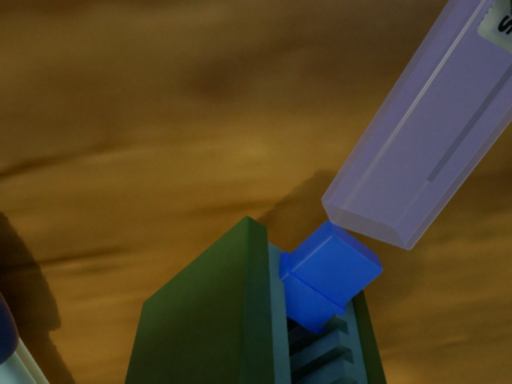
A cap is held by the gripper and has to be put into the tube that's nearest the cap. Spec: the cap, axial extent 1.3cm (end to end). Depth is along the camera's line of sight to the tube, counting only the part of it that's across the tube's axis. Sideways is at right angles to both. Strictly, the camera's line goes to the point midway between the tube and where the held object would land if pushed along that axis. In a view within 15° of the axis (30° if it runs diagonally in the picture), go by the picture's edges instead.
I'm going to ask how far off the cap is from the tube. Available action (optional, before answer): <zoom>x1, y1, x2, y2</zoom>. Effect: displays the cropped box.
<zoom>260, 150, 480, 370</zoom>
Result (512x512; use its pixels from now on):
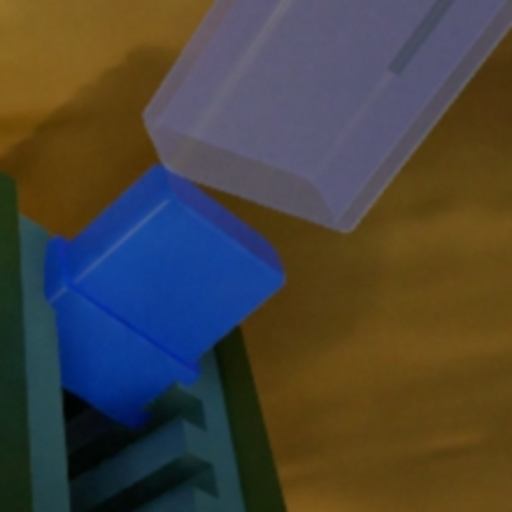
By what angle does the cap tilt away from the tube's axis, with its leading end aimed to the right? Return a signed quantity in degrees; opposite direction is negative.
12
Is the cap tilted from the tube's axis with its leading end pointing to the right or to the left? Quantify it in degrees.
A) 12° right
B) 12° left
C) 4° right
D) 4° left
A
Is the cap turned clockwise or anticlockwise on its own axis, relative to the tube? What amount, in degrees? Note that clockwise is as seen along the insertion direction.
Anticlockwise, 8°
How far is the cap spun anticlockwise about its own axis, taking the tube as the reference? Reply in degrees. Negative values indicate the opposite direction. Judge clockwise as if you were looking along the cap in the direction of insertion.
8
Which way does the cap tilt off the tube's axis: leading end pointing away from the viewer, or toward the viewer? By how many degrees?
Away, 7°
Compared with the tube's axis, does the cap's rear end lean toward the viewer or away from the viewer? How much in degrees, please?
Toward, 7°
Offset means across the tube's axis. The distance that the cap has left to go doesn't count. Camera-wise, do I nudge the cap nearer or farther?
nearer
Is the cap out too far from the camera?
Yes
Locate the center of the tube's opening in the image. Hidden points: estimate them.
(245, 174)
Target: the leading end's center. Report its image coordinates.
(224, 220)
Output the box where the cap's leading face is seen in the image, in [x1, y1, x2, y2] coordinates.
[157, 154, 292, 285]
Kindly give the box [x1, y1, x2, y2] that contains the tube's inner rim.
[150, 121, 340, 227]
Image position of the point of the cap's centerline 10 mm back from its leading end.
(95, 334)
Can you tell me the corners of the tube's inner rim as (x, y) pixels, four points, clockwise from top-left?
(150, 121), (311, 179), (340, 227), (172, 169)
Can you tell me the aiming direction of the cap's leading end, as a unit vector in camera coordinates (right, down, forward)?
[0.65, -0.67, -0.35]
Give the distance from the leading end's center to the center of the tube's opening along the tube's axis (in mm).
5.4 mm
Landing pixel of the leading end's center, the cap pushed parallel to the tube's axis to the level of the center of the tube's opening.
(280, 142)
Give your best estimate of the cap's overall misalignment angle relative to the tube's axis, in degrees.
14°
